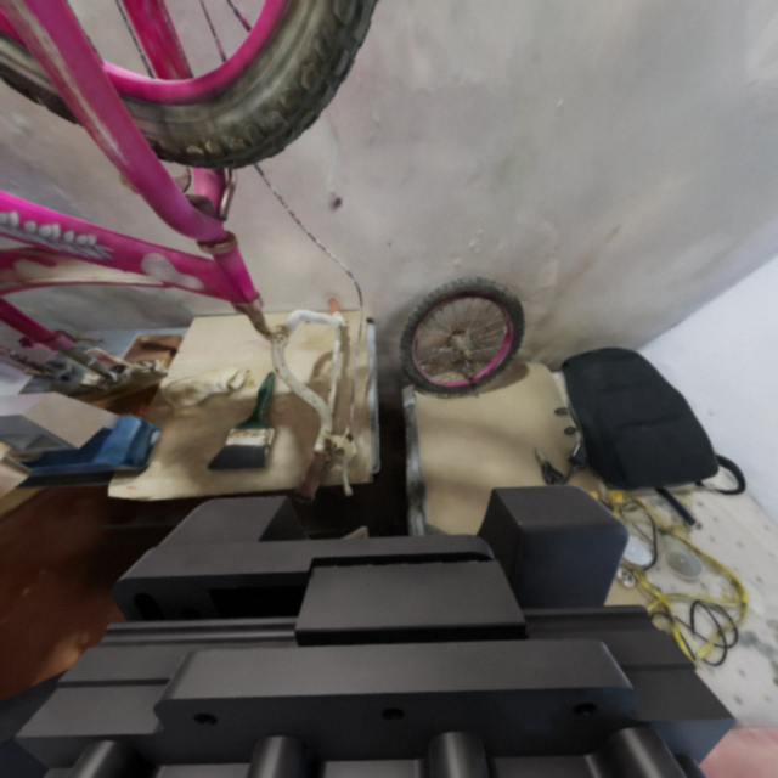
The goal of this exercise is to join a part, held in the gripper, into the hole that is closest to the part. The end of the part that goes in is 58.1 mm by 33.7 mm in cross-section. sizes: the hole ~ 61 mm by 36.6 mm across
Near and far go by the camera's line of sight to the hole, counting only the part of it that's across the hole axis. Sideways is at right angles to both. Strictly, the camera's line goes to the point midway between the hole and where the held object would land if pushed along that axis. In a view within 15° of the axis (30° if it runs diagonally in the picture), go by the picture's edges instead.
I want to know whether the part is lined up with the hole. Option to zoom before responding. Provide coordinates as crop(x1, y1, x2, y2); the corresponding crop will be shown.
crop(0, 380, 130, 510)
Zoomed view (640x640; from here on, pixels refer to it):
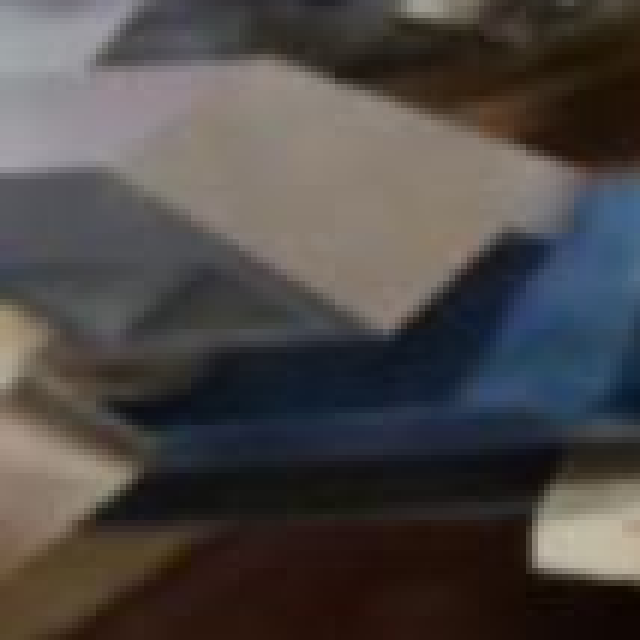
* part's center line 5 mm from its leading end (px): [34, 414]

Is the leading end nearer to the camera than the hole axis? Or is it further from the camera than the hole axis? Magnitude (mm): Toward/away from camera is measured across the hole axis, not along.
Hard to tell from this view: somewhere between 25.0 mm nearer and 11.0 mm nearer. A closer look or another angle would help.
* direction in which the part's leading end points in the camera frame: [-0.08, -0.59, 0.81]

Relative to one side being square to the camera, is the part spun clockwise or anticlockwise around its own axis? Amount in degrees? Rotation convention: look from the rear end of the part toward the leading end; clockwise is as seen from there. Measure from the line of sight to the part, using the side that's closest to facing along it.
19° clockwise
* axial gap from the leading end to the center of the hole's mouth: 36.4 mm
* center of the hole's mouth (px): [154, 297]
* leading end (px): [56, 399]
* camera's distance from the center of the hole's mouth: 64.3 cm

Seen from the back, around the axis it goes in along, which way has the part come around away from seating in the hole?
Counterclockwise
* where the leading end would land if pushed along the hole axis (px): [195, 291]
